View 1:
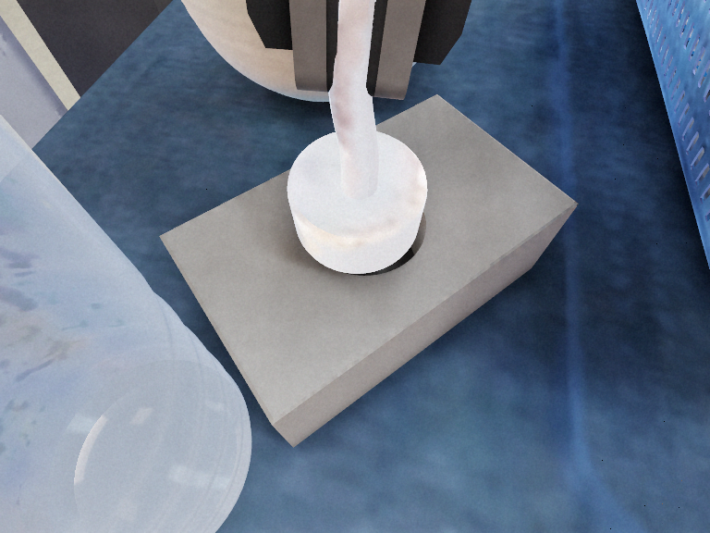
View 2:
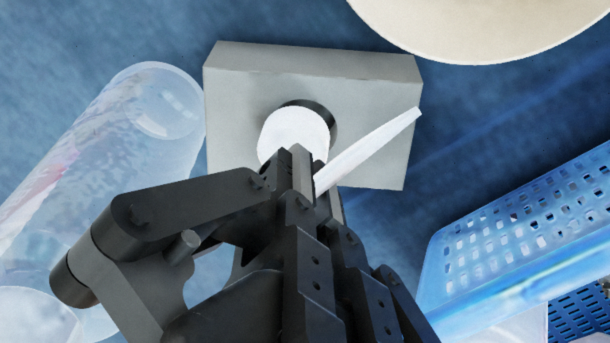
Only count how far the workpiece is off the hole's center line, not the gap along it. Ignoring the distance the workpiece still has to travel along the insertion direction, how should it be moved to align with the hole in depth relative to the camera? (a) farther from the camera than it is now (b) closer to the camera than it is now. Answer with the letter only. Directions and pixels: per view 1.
a
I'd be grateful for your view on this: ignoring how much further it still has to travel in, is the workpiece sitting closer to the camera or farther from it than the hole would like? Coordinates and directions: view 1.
closer
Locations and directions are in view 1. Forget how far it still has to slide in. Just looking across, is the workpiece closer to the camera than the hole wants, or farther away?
closer
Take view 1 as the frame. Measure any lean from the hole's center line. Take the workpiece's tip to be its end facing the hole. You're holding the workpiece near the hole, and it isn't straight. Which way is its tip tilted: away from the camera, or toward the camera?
away
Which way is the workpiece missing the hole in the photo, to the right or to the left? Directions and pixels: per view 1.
It's missing it to the left.
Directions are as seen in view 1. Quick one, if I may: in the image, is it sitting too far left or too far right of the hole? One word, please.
left
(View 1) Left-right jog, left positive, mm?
-1.9 mm
